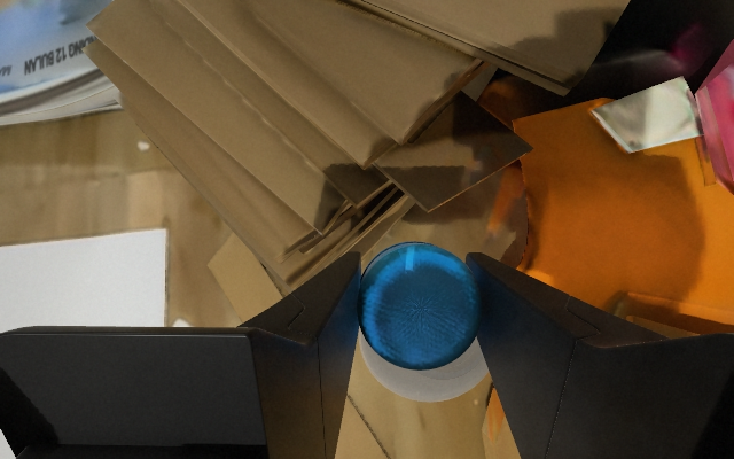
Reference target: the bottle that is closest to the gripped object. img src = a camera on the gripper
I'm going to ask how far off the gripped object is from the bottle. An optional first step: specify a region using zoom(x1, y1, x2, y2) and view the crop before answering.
zoom(270, 140, 550, 420)
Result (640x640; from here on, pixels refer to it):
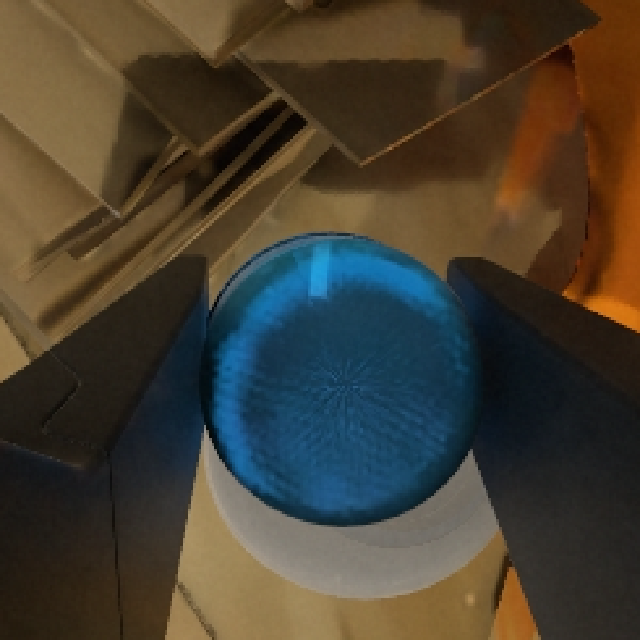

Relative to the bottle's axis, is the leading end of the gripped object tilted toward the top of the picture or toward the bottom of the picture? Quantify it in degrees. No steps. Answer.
Up, 12°

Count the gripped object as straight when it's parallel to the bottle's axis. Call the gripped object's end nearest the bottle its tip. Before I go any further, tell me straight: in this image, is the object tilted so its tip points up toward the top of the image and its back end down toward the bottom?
Yes

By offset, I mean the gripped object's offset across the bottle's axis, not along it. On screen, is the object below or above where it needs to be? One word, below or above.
above

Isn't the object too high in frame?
Yes

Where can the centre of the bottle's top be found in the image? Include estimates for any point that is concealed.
[399, 433]

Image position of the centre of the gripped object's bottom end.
[327, 360]

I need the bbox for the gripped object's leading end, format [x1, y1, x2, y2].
[201, 232, 454, 487]

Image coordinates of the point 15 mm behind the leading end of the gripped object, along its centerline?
[344, 383]

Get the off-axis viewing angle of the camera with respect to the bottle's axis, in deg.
10°

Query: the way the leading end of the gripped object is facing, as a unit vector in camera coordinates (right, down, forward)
[0.01, 0.02, 1.00]

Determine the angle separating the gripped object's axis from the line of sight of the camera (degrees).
12°

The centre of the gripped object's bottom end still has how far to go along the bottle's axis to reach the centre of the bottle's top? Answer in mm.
Unclear from nearly end-on: roughly 6 to 19 mm. A look from the side would help.

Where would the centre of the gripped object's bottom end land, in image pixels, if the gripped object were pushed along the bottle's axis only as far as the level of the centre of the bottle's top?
[317, 364]
